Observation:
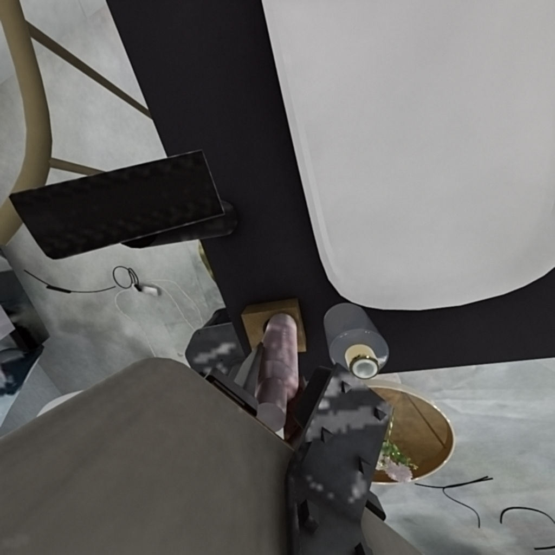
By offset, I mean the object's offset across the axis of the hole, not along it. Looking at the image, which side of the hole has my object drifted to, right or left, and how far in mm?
Right, 5.3 mm

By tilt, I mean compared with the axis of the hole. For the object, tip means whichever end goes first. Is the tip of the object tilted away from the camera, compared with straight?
Yes

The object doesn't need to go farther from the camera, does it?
Yes, it does.

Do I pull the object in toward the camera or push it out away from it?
Push it out away from the camera, 11.7 mm.

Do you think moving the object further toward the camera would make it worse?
Yes
